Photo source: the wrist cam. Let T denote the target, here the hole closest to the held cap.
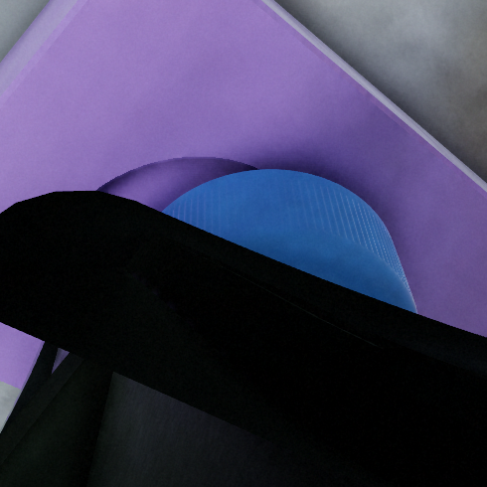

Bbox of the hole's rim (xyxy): [43, 157, 319, 381]
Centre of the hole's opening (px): (186, 277)
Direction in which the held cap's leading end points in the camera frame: [-0.05, -0.45, 0.89]
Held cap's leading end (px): (265, 284)
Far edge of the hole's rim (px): (217, 372)
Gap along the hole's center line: 4.1 mm
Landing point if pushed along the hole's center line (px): (257, 264)

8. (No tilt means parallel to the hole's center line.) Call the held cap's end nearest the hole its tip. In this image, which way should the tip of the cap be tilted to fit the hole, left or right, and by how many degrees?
Left, 9 degrees
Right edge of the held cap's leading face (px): (396, 257)
